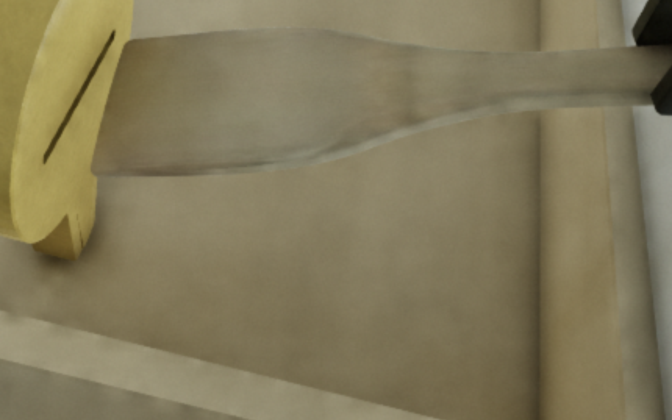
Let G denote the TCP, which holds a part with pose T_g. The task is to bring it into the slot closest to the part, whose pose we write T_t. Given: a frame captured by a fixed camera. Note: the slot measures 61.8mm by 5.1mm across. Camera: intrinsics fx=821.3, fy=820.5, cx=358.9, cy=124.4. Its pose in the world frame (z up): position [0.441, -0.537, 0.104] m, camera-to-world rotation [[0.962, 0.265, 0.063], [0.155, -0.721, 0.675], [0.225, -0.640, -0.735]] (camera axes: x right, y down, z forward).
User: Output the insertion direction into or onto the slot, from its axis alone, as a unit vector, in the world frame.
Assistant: [-1.00, 0.00, 0.00]

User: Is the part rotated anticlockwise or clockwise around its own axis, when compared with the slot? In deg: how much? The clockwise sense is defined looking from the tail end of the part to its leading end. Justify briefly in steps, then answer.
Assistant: Across its leading end, its midline runs from (88, 170) to (121, 46)
Matched to the slot, that would run from (87, 169) to (122, 48)
So it's rolled about 2° anticlockwise
Final answer: anticlockwise, 2 degrees

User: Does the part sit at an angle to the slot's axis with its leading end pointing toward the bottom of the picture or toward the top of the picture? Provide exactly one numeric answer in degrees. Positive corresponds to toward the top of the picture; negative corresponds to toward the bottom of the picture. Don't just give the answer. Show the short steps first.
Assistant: Leading end at (106, 104)
50 mm back along its center line: (258, 96)
If it were straight, that would be at (255, 145)
The difference has a component of 47.3 px toward the top of the picture
At about 3.07 px/mm, that's 47.3 / 3.07 = 15.4 mm
Its tail end leans asin(15.4 / 50) = 18° that way, so its leading end points toward the bottom of the picture
Final answer: -18

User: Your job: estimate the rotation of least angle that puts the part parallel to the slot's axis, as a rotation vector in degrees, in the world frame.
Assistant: [0, 18, -9]

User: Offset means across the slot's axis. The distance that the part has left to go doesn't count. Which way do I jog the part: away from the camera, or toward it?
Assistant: away

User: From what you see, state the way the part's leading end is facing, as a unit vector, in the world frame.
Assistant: [-0.94, -0.15, -0.30]

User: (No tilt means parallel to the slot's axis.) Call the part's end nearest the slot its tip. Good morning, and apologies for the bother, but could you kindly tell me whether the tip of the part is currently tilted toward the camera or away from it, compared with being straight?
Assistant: Away

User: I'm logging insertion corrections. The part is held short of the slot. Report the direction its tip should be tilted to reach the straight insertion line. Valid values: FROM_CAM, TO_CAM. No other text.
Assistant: TO_CAM
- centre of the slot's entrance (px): (81, 92)
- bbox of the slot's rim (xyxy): [42, 26, 115, 167]
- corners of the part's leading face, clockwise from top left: (120, 43), (123, 49), (89, 173), (86, 167)
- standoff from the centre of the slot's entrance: 9.8 mm
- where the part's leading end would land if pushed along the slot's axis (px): (76, 96)
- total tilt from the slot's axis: 20 degrees
